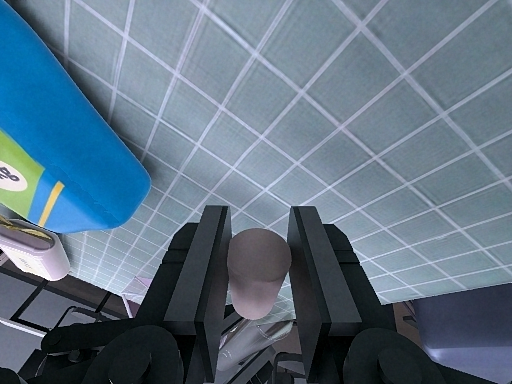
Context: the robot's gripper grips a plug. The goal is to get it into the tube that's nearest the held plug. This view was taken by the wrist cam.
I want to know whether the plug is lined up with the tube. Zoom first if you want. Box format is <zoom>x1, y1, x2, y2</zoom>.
<zoom>130, 234, 280, 384</zoom>
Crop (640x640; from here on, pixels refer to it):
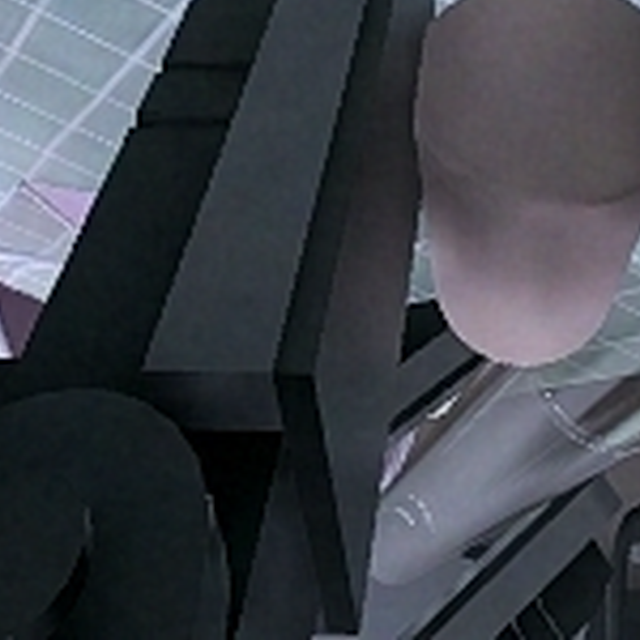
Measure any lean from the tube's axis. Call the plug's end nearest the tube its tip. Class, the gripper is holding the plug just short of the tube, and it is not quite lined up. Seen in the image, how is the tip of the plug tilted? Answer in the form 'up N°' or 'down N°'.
down 11°
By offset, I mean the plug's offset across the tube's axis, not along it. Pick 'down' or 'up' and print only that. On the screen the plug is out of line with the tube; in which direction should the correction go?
up
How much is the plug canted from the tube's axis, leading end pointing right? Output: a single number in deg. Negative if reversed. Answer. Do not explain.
8
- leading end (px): [523, 275]
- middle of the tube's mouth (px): [613, 347]
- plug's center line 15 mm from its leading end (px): [537, 177]
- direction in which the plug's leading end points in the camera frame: [-0.08, 0.78, 0.62]
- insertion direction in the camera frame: [-0.22, 0.63, 0.74]
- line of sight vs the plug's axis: 28 degrees
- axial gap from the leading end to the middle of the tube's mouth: 25.1 mm
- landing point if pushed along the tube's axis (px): [472, 347]
